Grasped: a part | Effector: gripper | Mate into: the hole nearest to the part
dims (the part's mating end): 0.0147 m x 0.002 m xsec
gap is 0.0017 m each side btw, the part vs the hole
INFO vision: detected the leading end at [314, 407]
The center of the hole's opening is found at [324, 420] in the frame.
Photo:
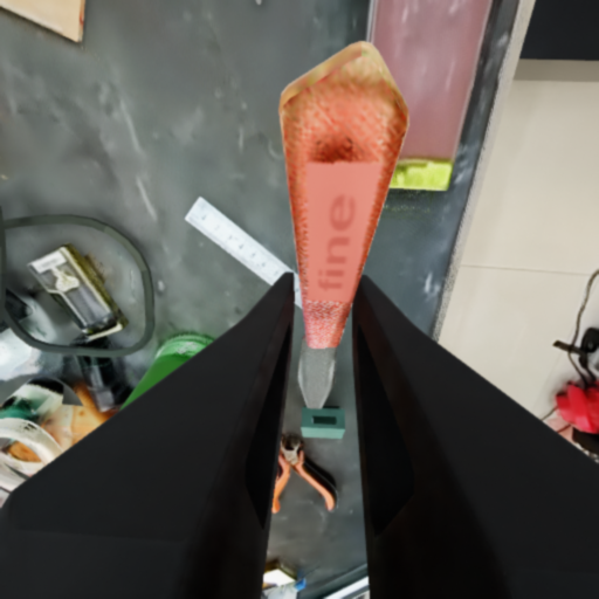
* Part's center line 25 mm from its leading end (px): [315, 395]
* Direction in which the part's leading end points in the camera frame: [0.01, 0.55, 0.83]
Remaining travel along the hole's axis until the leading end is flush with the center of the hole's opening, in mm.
Unclear when looking along the axis: about 25 to 52 mm. A look from the side would help.
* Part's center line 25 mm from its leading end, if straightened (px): [314, 396]
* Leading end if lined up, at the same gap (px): [325, 406]
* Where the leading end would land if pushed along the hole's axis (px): [314, 421]
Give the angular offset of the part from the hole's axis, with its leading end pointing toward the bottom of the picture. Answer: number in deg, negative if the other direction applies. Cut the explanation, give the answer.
1
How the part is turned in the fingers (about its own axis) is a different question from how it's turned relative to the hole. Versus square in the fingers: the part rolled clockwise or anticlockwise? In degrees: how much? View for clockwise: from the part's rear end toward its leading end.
0°
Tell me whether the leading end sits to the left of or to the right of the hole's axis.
Left
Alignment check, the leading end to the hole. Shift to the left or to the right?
Right
